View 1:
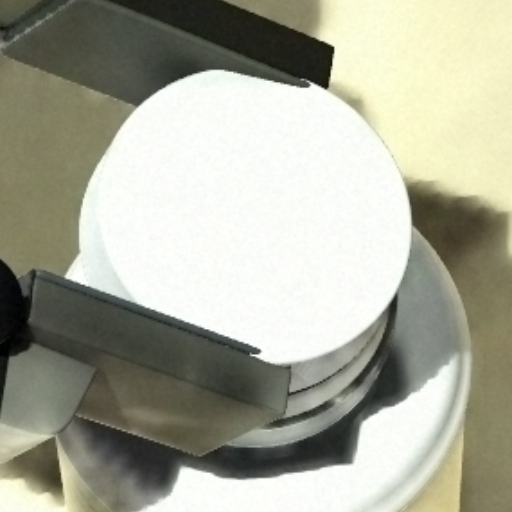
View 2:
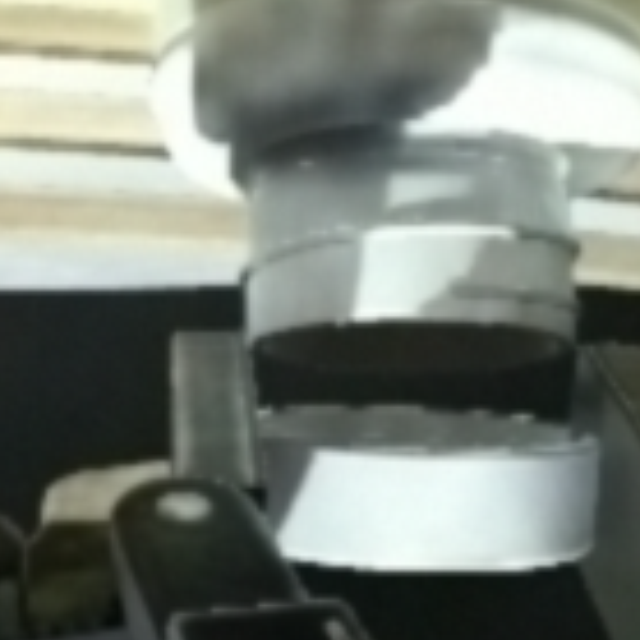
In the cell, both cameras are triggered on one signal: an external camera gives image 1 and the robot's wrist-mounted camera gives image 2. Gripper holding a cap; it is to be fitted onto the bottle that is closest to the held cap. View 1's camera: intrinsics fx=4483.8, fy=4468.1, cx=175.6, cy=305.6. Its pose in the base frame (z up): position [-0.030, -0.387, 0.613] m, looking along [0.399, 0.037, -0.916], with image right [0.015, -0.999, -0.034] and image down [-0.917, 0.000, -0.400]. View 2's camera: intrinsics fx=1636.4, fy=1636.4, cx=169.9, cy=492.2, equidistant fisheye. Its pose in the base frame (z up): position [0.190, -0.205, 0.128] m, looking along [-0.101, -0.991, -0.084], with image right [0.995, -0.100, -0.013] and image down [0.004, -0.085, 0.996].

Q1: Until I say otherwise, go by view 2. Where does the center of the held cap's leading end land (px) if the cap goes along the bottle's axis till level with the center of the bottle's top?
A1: (412,345)

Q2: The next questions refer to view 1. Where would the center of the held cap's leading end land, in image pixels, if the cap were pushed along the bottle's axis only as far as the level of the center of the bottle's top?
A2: (238,274)

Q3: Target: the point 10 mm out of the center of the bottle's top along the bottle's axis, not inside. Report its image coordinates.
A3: (251,242)

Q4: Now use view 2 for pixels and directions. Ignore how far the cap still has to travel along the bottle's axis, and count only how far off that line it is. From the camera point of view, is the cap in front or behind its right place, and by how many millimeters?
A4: In front, 1.8 mm

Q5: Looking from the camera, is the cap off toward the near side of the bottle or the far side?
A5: Near side

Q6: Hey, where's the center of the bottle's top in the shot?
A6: (411,348)

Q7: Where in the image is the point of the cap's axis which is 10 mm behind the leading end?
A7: (408,521)

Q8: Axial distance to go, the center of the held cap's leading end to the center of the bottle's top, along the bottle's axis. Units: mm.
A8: 8.5 mm

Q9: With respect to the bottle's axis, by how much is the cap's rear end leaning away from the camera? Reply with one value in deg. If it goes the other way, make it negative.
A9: +14

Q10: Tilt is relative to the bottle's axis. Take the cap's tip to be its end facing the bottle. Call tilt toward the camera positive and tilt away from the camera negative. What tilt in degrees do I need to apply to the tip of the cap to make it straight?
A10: -14°

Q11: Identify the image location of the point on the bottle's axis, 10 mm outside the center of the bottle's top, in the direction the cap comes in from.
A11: (411,442)

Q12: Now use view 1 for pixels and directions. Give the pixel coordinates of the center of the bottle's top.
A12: (253,274)

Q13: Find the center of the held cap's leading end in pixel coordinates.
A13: (237,246)

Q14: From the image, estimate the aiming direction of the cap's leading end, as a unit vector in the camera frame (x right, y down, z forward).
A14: [-0.20, 0.36, 0.91]

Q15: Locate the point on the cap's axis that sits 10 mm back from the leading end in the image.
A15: (255,216)

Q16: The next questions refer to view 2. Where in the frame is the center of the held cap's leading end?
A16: (412,426)

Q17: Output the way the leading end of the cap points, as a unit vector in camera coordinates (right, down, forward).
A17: [0.02, -0.99, -0.16]

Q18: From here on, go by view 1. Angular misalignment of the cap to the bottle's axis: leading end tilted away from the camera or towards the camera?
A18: Away
